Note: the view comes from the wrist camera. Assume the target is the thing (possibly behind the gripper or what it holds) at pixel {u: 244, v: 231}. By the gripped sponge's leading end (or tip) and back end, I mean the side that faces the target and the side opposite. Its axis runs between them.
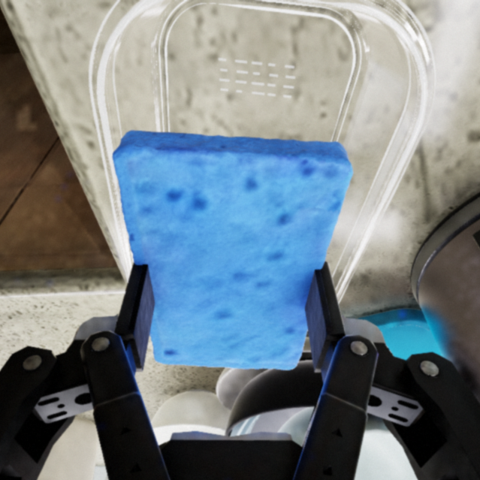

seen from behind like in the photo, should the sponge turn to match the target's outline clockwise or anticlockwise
clockwise

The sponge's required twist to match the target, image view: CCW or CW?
CW

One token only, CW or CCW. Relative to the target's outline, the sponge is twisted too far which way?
CCW

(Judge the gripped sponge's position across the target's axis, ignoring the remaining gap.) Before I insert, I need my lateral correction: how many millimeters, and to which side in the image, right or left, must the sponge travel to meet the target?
6 mm, right

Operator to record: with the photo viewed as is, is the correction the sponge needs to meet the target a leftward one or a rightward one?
Rightward

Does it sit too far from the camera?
No.

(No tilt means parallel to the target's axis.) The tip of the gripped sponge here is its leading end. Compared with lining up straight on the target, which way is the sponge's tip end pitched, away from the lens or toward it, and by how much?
Away from the lens, 4°
